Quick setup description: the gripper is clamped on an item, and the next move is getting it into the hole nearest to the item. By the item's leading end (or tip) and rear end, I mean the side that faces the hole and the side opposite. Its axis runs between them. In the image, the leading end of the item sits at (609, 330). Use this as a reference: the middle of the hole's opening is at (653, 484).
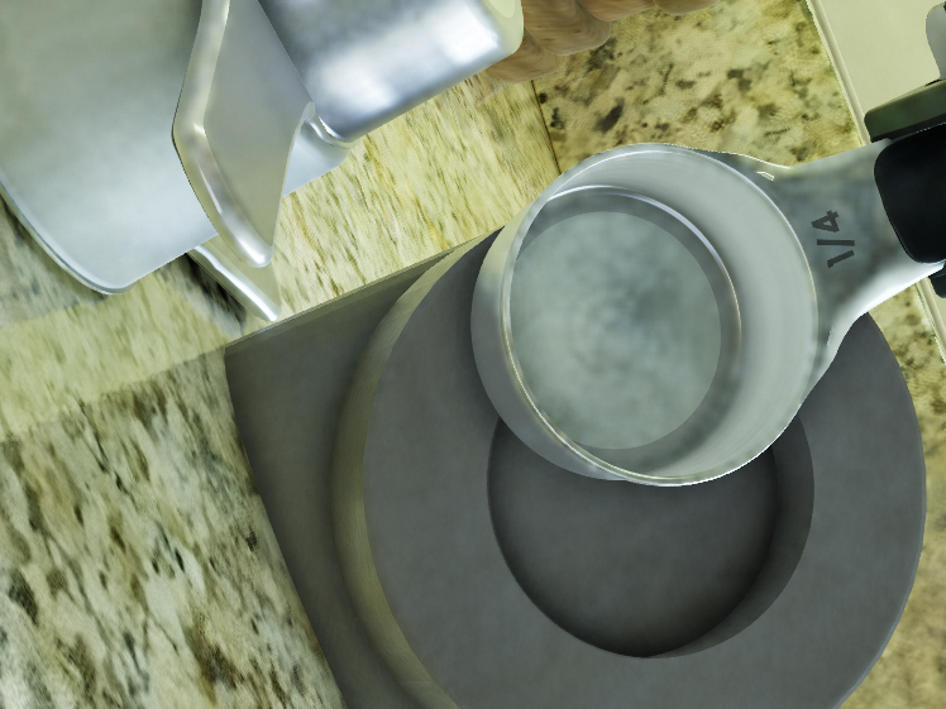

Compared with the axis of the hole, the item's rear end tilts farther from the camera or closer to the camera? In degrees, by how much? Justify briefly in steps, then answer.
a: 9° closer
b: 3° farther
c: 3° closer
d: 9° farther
If it were straight, the item would be seen about 20° from end-on
It's seen about 23° from end-on
Its rear end leans 23 - 20 = 3° farther from the camera, so its leading end points closer to the camera
Answer: b
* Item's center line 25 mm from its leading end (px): (663, 313)
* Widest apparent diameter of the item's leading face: 298 px
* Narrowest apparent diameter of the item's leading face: 273 px
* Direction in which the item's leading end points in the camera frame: [-0.33, 0.11, 0.94]
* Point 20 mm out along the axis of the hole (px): (691, 478)
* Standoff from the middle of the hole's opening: 4.8 mm
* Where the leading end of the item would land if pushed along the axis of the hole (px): (600, 333)
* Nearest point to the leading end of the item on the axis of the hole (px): (661, 483)
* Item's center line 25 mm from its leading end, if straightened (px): (655, 315)
